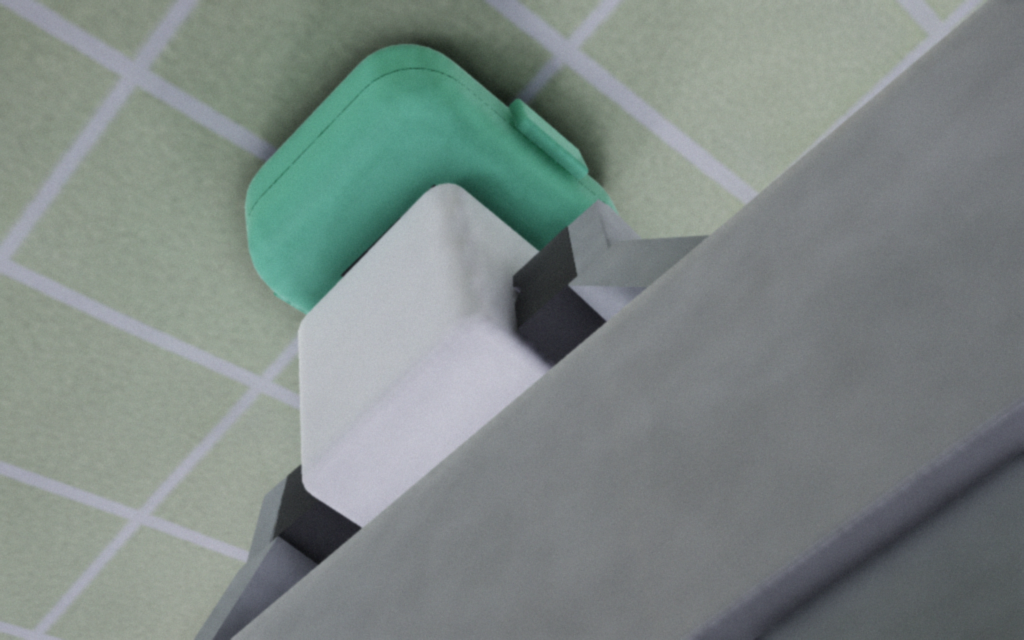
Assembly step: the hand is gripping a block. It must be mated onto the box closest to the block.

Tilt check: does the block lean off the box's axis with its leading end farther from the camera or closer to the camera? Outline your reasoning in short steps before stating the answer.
If it were straight, the block would be seen about 40° from end-on
It's seen about 32° from end-on
Its tail end leans 40 - 32 = 8° closer to the camera, so its leading end points farther from the camera
Final answer: farther
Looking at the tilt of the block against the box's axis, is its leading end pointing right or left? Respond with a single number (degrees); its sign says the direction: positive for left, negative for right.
-2
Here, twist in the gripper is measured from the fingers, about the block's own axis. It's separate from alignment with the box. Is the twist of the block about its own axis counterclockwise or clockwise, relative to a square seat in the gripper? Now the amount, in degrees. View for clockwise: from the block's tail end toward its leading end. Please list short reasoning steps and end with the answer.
Across its leading end, its midline runs from (372, 391) to (529, 240)
Square in the fingers, that would run from (369, 389) to (532, 242)
So it's rolled about 2° counterclockwise
Final answer: counterclockwise, 2 degrees
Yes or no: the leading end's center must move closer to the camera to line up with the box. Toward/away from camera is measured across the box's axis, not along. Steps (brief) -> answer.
Leading end at (448, 318), box at (455, 278)
Gap along the axis ≈ 5.3 mm
Pushed straight on, it lands at (443, 296)
Its miss has a component of 14.1 px farther from the camera
Scale that way ≈ 5.39 px/mm
Offset = 14.1 / 5.39 = 2.6 mm
Final answer: yes
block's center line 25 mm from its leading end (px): (465, 424)
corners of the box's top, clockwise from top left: (421, 101), (643, 278), (481, 418), (249, 278)
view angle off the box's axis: 38 degrees
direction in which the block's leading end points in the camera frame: [-0.13, -0.53, 0.84]
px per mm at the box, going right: 6.9
